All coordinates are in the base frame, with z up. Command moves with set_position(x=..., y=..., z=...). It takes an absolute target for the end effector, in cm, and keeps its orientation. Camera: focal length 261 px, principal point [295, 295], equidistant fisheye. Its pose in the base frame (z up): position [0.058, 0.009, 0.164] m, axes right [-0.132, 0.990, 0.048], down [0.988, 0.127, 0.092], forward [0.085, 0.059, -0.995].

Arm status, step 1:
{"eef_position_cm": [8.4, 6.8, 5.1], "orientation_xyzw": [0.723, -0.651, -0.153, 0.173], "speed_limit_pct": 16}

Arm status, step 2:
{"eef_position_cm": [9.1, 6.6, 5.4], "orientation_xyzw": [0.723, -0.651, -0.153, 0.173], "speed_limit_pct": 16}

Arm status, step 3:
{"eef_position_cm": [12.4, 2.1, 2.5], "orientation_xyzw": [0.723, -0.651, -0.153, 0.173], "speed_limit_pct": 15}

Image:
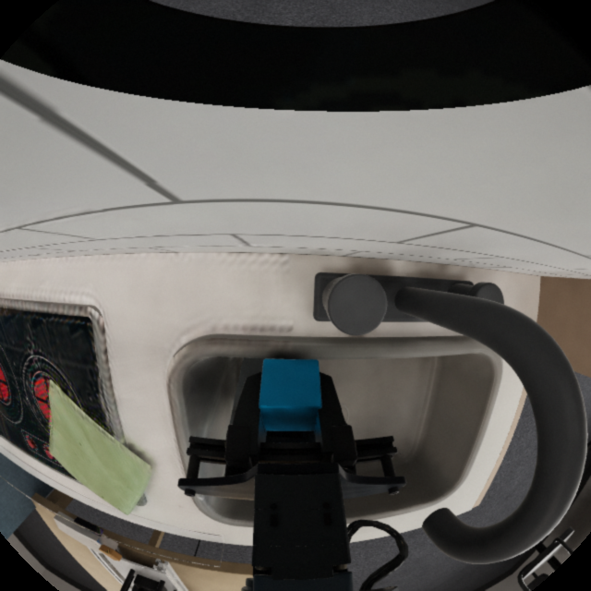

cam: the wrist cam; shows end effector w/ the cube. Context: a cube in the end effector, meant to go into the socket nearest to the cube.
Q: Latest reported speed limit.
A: 15%
